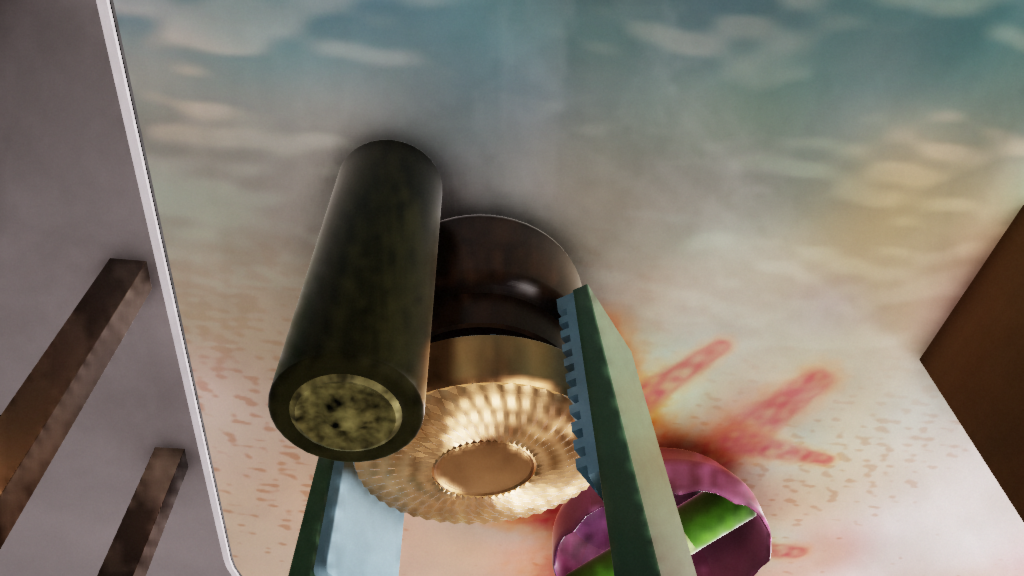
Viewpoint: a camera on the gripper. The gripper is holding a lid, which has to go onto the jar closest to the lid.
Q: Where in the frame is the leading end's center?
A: (481, 415)
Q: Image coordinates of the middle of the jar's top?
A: (480, 400)
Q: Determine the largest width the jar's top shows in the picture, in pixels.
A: 206 px
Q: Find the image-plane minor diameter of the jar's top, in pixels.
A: 145 px
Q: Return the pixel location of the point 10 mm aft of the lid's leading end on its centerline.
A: (483, 454)
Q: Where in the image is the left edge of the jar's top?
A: (377, 401)
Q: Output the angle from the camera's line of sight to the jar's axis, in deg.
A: 45.9°
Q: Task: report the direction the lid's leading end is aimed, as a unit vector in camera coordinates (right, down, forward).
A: [-0.08, -0.70, 0.71]
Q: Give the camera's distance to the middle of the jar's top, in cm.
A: 17.0 cm
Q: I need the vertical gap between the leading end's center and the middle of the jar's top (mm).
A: 5 mm
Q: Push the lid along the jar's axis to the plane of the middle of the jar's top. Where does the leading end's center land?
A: (481, 400)
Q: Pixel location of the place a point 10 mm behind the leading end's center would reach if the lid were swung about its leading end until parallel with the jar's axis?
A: (481, 450)
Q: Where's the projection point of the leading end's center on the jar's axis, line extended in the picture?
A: (480, 416)
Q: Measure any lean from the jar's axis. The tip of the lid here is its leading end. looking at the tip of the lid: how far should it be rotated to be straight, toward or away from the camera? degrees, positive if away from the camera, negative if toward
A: +7.6°
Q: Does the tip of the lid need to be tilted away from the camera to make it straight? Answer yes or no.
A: yes
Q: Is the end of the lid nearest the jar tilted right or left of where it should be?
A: left
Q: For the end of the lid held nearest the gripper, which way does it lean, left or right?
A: right
